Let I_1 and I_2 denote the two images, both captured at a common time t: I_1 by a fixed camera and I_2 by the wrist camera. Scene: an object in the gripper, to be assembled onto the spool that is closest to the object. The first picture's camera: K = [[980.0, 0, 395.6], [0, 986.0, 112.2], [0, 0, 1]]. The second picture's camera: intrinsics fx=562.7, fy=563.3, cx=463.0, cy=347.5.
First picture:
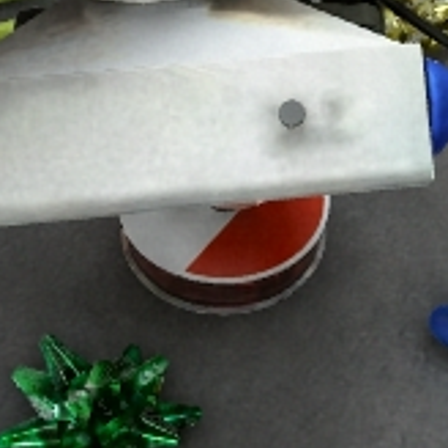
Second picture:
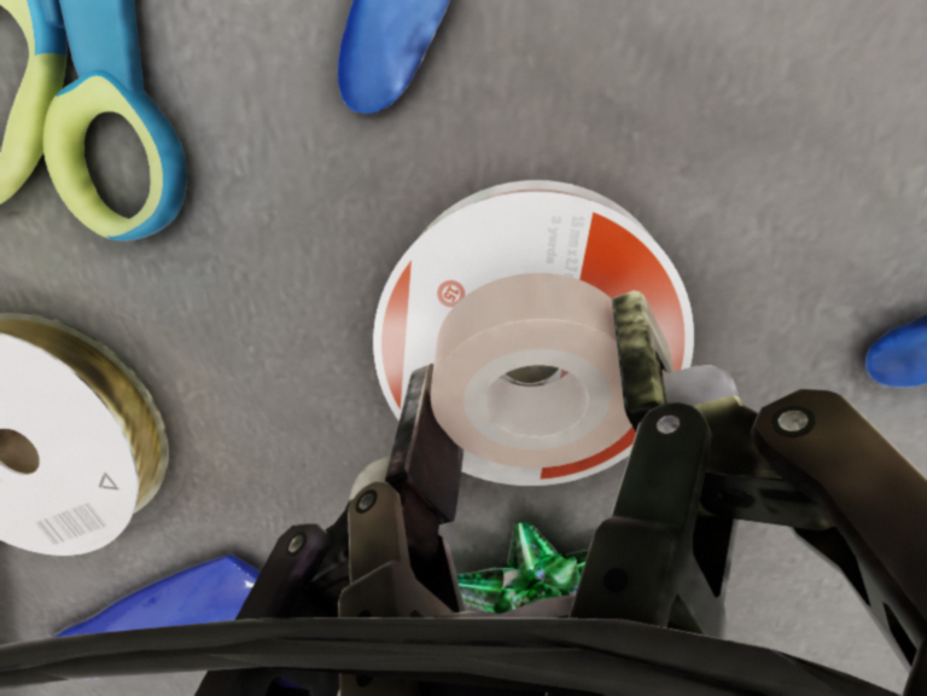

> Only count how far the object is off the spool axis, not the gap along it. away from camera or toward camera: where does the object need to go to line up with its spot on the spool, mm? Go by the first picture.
toward camera, 8 mm
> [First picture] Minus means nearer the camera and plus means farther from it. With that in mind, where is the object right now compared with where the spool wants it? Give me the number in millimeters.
+8 mm
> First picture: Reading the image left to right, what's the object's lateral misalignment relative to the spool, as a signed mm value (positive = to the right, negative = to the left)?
+4 mm
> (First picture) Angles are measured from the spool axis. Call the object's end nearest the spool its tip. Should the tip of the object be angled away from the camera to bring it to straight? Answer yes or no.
no
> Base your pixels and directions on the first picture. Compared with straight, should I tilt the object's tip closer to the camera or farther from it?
Closer to the camera.
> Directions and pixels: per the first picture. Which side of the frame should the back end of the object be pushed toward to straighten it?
Right
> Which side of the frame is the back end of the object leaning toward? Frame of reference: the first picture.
Left
